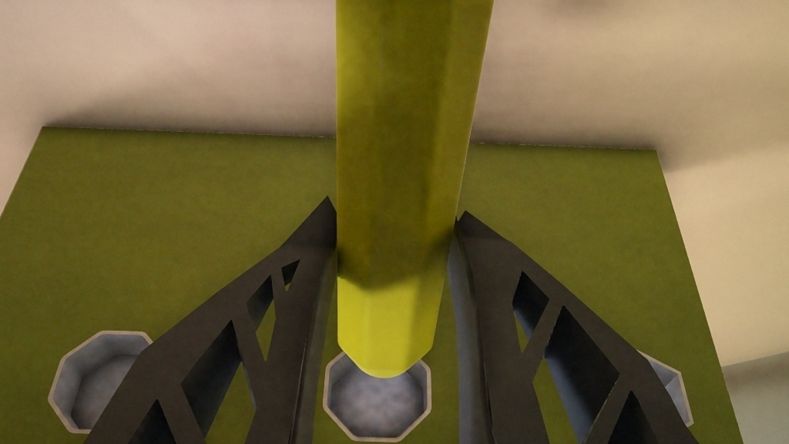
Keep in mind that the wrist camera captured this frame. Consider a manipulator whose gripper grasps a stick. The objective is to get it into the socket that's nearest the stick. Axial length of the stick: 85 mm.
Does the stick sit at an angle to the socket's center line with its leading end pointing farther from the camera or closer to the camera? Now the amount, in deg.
8° closer
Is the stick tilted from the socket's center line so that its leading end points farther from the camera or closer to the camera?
closer
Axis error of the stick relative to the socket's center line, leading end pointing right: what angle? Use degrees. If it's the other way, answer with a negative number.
-1
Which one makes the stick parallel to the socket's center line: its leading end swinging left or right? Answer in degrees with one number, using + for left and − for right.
-1
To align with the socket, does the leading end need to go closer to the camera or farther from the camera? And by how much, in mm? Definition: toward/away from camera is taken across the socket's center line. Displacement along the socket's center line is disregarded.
0 mm
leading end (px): (383, 350)
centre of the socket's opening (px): (377, 387)
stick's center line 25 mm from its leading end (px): (390, 266)
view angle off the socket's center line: 22°
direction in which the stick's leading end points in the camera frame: [-0.06, 0.69, 0.72]
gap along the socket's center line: 20 mm
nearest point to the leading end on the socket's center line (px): (379, 349)
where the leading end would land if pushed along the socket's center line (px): (381, 389)
